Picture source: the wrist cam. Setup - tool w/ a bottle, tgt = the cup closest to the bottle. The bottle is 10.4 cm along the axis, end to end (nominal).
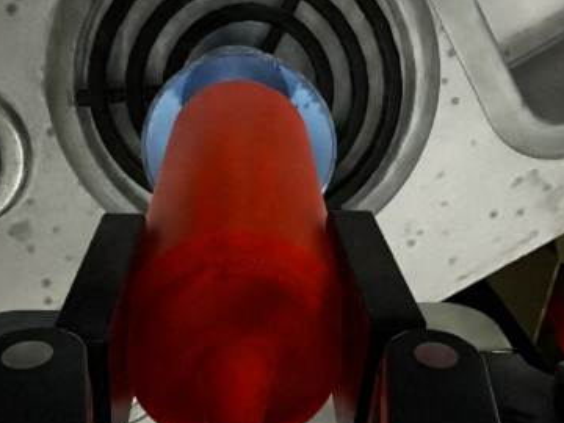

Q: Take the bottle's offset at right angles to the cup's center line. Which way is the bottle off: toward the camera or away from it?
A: Toward the camera, 2.1 mm.
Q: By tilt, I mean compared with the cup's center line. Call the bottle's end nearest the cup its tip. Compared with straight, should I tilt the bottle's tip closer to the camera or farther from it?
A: Farther from the camera.
